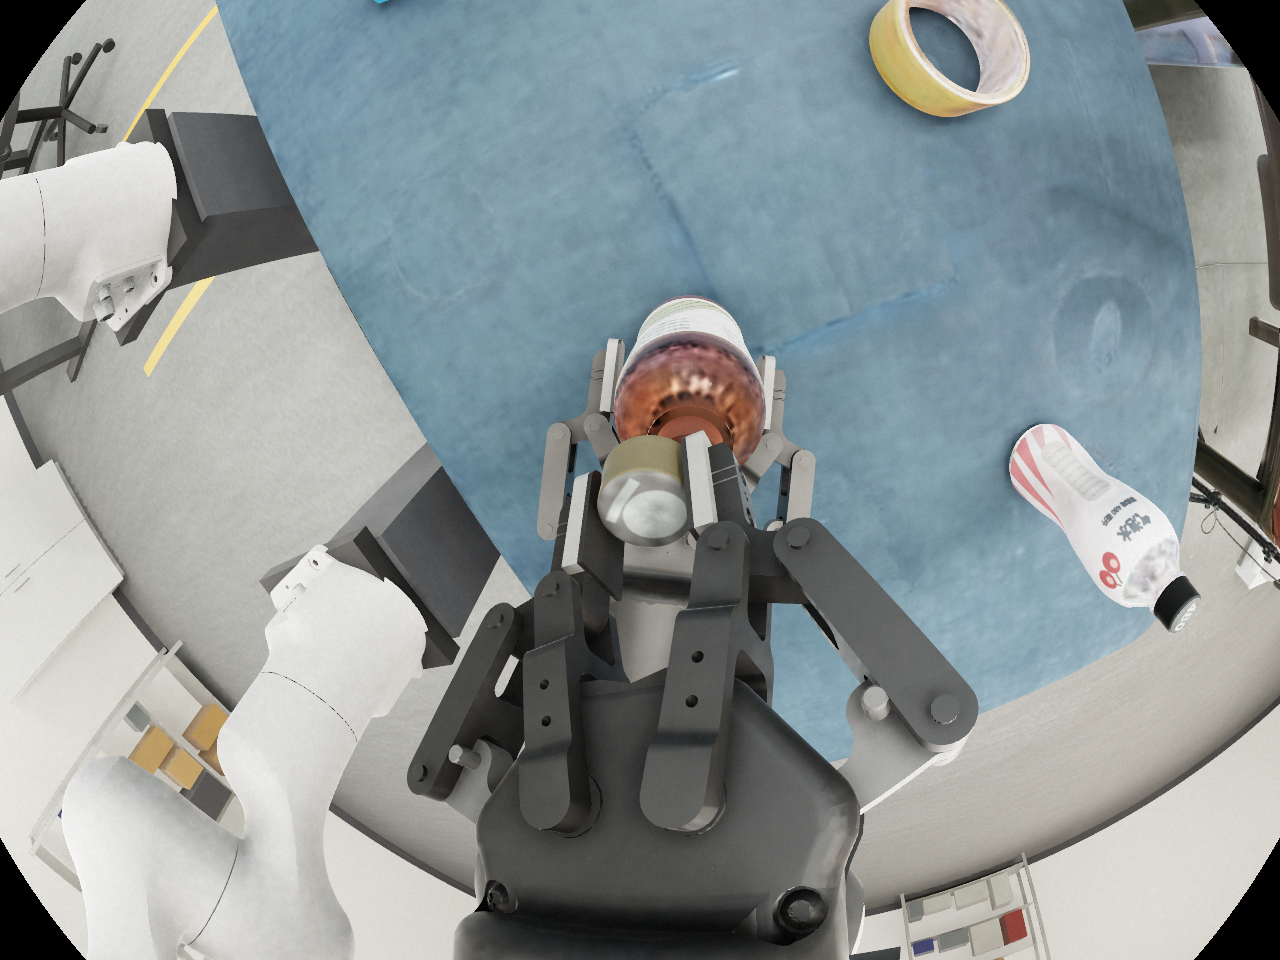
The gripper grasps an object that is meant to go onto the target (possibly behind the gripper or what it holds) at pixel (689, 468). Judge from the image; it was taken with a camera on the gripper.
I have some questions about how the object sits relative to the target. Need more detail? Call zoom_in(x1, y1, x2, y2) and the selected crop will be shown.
zoom_in(530, 350, 760, 580)
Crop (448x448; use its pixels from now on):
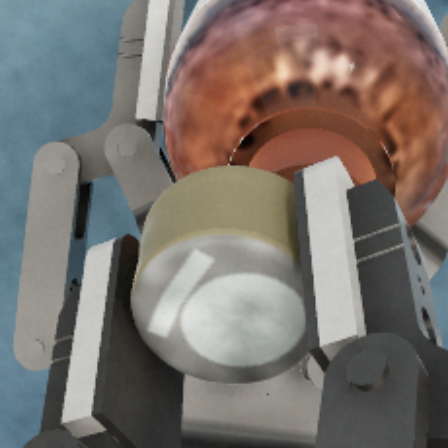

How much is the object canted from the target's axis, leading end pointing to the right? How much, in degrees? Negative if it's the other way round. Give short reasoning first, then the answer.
Leading end at (237, 246)
10 mm back along its center line: (231, 284)
If it were straight, that would be at (232, 277)
The difference has a component of 0.1 px to the left
At about 6.52 px/mm, that's 0.1 / 6.52 = 0.0 mm
Its tail end leans asin(0.0 / 10) = 0° that way
Final answer: 0

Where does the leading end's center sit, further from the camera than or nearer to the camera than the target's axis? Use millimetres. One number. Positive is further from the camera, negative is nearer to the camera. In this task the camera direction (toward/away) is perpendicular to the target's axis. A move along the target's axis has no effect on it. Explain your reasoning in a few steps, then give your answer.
Leading end at (237, 246), target at (309, 230)
Gap along the axis ≈ 11.1 mm
Pushed straight on, it lands at (242, 215)
Its miss has a component of 8.8 px nearer to the camera
Scale that way ≈ 5.18 px/mm
Offset = 8.8 / 5.18 = 1.7 mm
Final answer: -1.7

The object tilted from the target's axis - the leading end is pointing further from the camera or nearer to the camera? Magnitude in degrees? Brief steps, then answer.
Leading end at (237, 246)
10 mm back along its center line: (231, 284)
If it were straight, that would be at (232, 277)
The difference has a component of 6.6 px further from the camera
At about 5.61 px/mm, that's 6.6 / 5.61 = 1.2 mm
Its tail end leans asin(1.2 / 10) = 7° that way, so its leading end points nearer to the camera
Final answer: Nearer, 7°
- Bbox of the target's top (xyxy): [237, 164, 381, 293]
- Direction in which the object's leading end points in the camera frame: [0.10, -0.58, 0.81]
